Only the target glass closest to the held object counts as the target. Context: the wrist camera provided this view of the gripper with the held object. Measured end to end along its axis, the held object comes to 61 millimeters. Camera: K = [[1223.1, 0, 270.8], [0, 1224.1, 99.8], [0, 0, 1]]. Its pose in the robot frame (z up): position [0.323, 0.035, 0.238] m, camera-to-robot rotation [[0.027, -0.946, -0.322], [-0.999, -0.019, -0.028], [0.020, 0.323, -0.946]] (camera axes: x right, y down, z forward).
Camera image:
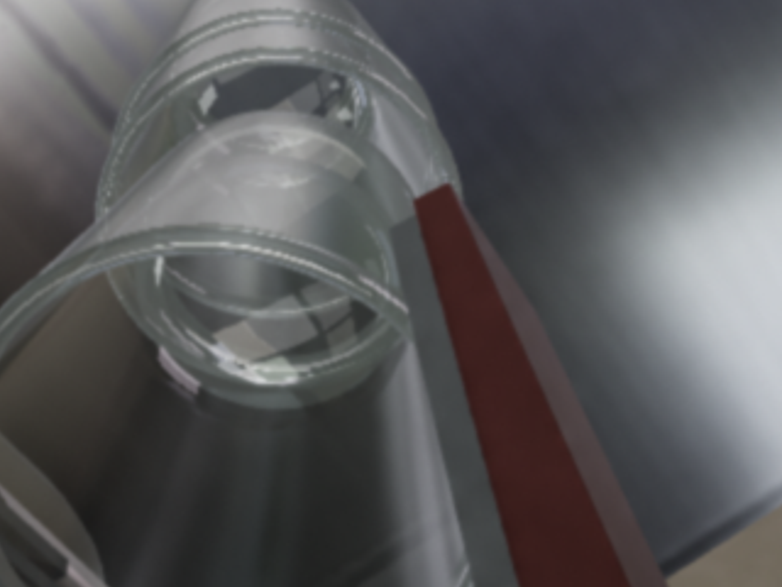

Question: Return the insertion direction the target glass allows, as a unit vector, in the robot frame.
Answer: [0.00, 0.00, -1.00]
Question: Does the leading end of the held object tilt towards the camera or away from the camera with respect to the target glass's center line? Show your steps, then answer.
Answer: Leading end at (280, 245)
50 mm back along its center line: (229, 444)
If it were straight, that would be at (294, 466)
The difference has a component of 23.4 px towards the camera
At about 8.66 px/mm, that's 23.4 / 8.66 = 2.7 mm
Its back end leans asin(2.7 / 50) = 3° that way, so its leading end points away from the camera
So: Away
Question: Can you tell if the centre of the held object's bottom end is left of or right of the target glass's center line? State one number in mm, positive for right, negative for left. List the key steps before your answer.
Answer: Leading end at (280, 245), target glass at (280, 227)
Gap along the axis ≈ 4.3 mm
Pushed straight in, it lands at (279, 232)
Its miss has a component of 1.1 px left
Scale that way ≈ 7.11 px/mm
Offset = 1.1 / 7.11 = 0.2 mm
So: -0.2
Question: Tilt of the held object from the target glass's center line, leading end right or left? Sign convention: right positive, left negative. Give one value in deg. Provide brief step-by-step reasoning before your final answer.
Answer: Leading end at (280, 245)
50 mm back along its center line: (229, 444)
If it were straight, that would be at (294, 466)
The difference has a component of 62.9 px left
At about 10.15 px/mm, that's 62.9 / 10.15 = 6.2 mm
Its back end leans asin(6.2 / 50) = 7° that way, so its leading end points right
So: 7
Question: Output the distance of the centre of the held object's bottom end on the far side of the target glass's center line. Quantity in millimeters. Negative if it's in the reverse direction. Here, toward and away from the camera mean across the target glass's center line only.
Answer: 0.7
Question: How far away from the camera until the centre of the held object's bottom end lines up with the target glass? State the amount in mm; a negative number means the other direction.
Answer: -0.7
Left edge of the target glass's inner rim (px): (110, 238)
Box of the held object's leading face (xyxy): [138, 106, 426, 376]
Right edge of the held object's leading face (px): (426, 243)
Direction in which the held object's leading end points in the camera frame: [0.11, -0.28, 0.95]
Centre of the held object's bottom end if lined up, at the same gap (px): (281, 240)
